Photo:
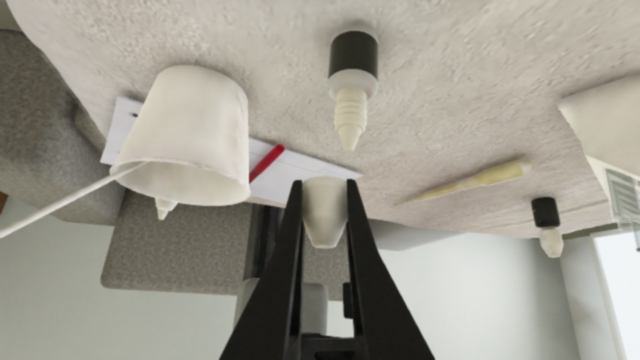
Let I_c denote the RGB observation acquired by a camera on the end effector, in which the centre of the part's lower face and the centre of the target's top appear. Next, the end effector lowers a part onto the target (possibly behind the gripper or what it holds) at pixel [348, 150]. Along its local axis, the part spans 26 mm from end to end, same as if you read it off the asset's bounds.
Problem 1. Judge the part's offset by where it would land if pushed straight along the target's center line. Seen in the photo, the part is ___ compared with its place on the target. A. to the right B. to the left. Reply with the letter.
B
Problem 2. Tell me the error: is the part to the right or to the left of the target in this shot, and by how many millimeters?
To the left, 9.1 millimeters
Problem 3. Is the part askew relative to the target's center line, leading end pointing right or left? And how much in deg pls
1° left
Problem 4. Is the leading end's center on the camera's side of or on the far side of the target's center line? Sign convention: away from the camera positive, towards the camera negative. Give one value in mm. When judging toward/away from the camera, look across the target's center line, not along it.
+8.0
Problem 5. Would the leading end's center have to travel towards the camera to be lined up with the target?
Yes
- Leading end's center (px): [325, 184]
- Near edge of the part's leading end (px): [325, 176]
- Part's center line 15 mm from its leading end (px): [324, 219]
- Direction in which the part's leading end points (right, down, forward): [0.03, -0.94, 0.35]
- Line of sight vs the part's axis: 70°
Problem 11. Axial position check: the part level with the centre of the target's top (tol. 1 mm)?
No
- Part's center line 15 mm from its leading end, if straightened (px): [324, 219]
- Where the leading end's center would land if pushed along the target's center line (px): [326, 158]
